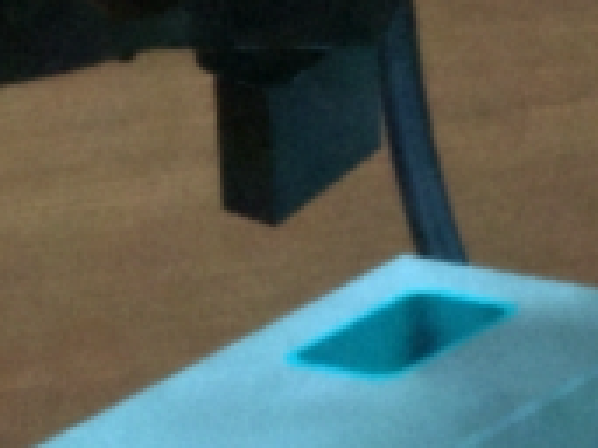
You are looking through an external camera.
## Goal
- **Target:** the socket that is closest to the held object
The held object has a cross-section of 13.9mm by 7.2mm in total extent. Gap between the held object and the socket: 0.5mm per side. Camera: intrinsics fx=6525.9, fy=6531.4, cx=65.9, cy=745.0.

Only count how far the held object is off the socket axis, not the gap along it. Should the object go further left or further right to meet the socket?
right
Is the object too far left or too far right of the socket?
left
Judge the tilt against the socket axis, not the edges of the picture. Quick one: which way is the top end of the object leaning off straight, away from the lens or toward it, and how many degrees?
Toward the lens, 12°
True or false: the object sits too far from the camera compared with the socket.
False
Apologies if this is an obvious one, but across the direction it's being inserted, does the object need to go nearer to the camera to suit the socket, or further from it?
further
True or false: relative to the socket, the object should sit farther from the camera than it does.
True
